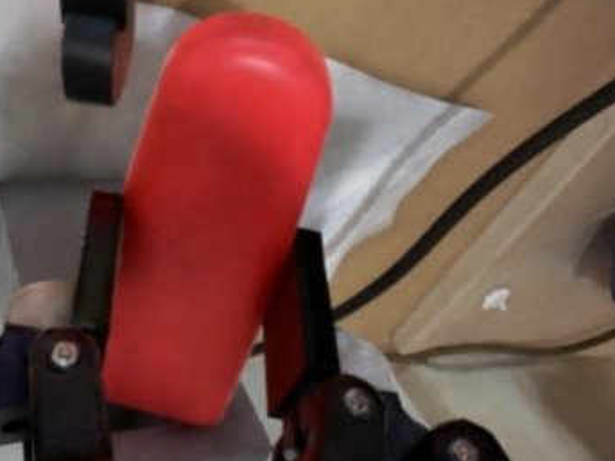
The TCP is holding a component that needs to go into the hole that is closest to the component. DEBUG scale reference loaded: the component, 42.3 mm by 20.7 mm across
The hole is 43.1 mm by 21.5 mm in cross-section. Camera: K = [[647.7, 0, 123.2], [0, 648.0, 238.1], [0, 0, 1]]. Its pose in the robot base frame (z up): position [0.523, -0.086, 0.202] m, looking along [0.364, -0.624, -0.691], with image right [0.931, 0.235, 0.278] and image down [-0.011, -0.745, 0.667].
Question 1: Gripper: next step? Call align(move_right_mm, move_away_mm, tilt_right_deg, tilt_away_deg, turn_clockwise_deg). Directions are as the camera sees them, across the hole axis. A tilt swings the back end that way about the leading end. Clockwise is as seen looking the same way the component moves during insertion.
align(0.2, -0.1, 1, -1, -28)
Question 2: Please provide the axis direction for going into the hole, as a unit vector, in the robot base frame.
[0.06, -1.00, 0.00]
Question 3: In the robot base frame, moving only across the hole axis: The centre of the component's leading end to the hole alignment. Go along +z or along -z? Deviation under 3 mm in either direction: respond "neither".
neither
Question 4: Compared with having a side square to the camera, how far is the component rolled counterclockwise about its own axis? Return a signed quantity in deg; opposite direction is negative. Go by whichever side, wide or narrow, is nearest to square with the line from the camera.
4
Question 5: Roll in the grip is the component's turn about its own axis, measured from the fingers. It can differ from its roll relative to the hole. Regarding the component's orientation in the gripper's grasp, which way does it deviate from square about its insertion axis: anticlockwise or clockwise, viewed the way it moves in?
Clockwise
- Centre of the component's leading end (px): (152, 382)
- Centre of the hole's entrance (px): (149, 393)
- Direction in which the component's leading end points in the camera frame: [-0.16, 0.76, 0.63]
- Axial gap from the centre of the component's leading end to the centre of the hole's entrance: 5 mm
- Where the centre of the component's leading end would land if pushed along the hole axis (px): (149, 392)
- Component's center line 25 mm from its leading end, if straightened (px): (172, 324)
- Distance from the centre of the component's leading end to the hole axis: 0 mm
